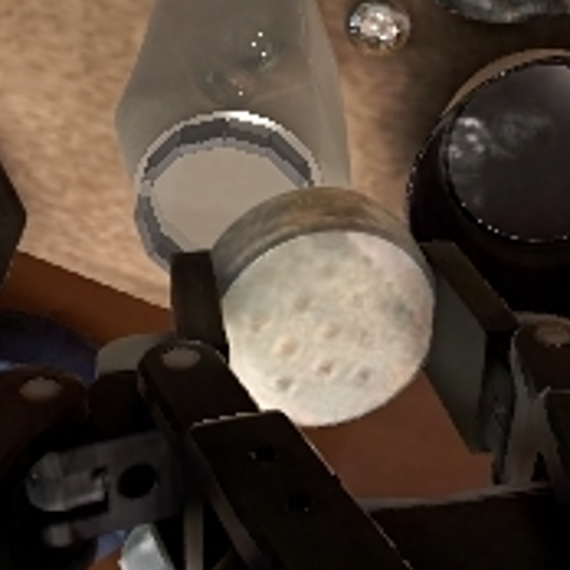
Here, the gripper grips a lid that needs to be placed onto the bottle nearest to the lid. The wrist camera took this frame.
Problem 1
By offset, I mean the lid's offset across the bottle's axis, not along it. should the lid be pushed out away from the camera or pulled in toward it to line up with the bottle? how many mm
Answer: pulled in toward the camera, 3.9 mm
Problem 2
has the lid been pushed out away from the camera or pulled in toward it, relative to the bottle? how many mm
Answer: pushed out away from the camera, 3.9 mm
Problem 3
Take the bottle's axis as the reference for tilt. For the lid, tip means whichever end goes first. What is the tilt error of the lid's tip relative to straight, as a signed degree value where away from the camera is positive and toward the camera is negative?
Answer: +5°
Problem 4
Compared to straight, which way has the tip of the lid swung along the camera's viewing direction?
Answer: Away from the camera
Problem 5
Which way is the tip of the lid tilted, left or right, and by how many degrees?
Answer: Left, 10 degrees
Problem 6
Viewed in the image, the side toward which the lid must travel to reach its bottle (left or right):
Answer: Left
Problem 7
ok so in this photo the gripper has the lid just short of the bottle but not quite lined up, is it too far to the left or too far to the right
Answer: too far to the right
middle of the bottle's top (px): (225, 220)
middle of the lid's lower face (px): (310, 286)
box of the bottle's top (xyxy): [134, 138, 315, 295]
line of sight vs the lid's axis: 32 degrees
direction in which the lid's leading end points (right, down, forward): [-0.06, -0.50, 0.86]
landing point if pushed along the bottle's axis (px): (310, 243)
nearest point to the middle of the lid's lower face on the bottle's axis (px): (219, 262)
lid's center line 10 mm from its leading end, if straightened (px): (309, 319)
